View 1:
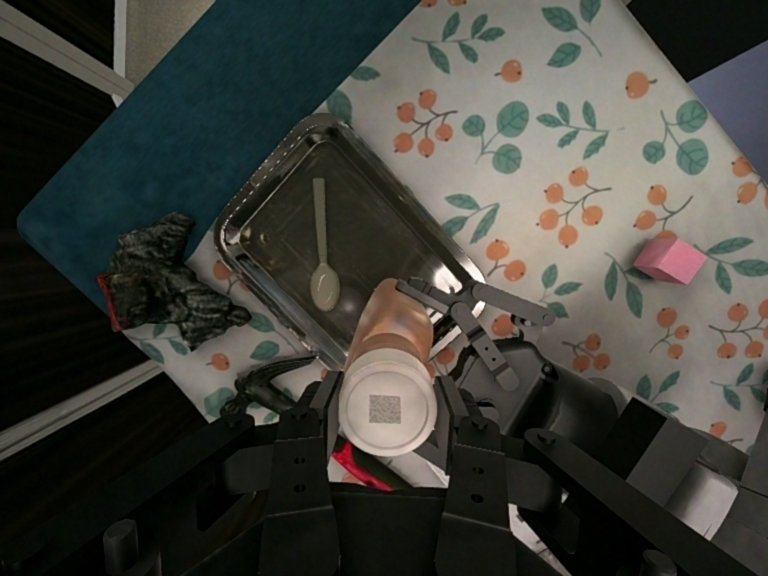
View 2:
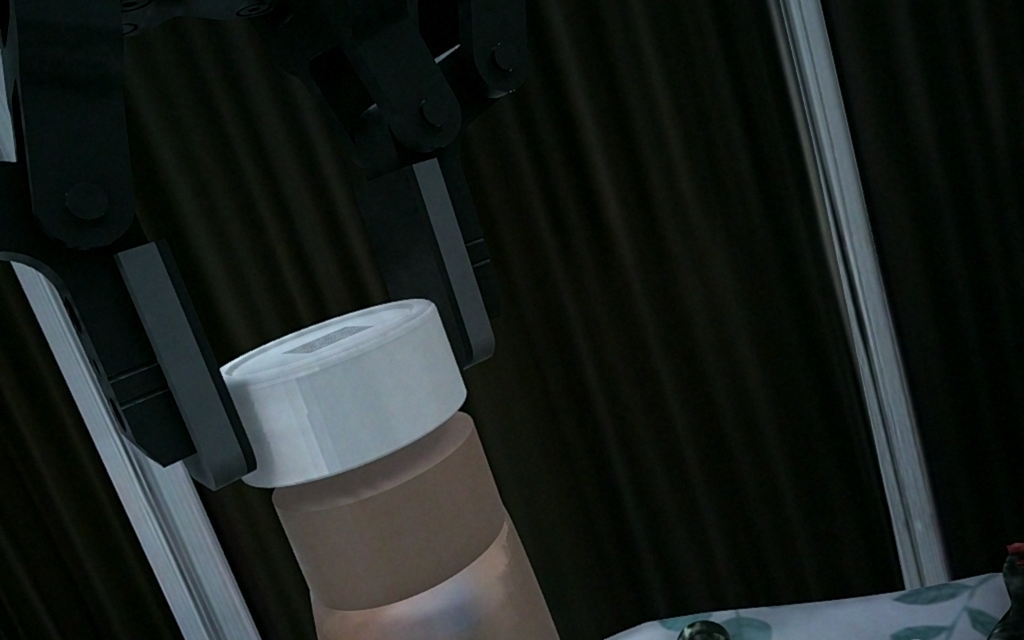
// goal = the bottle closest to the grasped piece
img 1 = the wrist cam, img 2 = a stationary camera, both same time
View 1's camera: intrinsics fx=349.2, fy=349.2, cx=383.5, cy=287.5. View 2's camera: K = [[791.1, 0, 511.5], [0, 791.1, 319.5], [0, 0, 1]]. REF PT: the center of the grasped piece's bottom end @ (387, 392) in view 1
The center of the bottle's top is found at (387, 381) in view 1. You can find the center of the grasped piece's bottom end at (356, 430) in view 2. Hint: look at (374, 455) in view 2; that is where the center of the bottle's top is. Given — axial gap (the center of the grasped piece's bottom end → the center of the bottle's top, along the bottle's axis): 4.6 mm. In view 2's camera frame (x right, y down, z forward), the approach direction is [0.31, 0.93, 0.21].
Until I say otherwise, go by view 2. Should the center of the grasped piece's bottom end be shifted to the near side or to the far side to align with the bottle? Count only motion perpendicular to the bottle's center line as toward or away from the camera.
near side
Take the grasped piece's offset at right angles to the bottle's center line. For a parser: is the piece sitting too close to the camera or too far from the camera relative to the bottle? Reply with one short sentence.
It is too far from the camera.
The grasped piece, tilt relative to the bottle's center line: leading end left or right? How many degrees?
left, 1°
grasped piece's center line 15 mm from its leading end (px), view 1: (387, 407)
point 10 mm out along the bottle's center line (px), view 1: (387, 390)
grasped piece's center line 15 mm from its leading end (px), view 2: (327, 352)
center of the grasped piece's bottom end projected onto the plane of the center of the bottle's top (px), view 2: (365, 453)
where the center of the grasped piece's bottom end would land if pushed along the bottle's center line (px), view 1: (387, 388)
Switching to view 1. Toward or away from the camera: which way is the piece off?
Away from the camera
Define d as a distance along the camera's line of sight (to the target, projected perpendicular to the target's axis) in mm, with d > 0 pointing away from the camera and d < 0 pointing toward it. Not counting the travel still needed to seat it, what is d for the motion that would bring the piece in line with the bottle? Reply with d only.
-3.2
